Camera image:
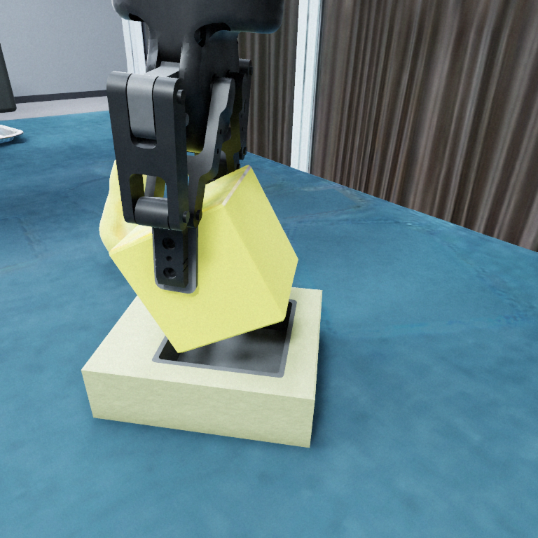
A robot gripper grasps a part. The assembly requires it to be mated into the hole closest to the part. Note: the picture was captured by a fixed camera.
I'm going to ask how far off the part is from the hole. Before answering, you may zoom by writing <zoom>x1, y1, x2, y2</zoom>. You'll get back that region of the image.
<zoom>110, 150, 400, 440</zoom>
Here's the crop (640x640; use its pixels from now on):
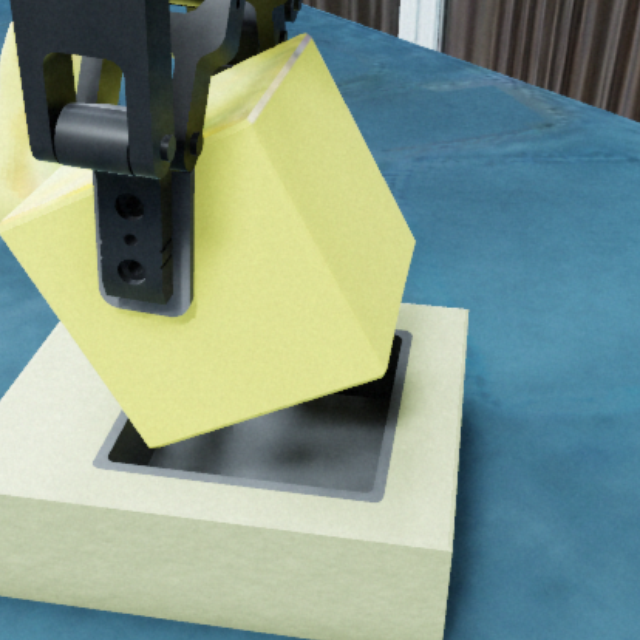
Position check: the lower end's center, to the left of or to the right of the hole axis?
right
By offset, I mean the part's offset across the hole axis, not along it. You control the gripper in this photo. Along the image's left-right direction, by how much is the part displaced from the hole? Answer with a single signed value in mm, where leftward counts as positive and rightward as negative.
-7.6 mm
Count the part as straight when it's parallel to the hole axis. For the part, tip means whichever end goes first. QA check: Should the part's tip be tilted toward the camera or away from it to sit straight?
The tip should be tilted 7.7° away from the camera.
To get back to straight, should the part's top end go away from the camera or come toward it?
Toward
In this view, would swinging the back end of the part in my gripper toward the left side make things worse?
Yes
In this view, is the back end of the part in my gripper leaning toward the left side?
Yes
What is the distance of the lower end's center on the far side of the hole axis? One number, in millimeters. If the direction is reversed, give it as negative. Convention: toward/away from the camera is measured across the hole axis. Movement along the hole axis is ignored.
-1.1
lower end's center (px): [293, 340]
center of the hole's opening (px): [268, 392]
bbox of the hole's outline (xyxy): [103, 313, 402, 494]
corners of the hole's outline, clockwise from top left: [184, 313], [402, 335], [375, 494], [103, 461]
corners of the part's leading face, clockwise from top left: [223, 313], [417, 243], [390, 378], [150, 453]
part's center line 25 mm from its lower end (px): [251, 268]
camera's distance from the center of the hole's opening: 27.9 cm
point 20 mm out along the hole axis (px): [266, 335]
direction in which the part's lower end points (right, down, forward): [0.43, 0.82, 0.37]
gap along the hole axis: 18.7 mm
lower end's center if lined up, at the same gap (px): [266, 339]
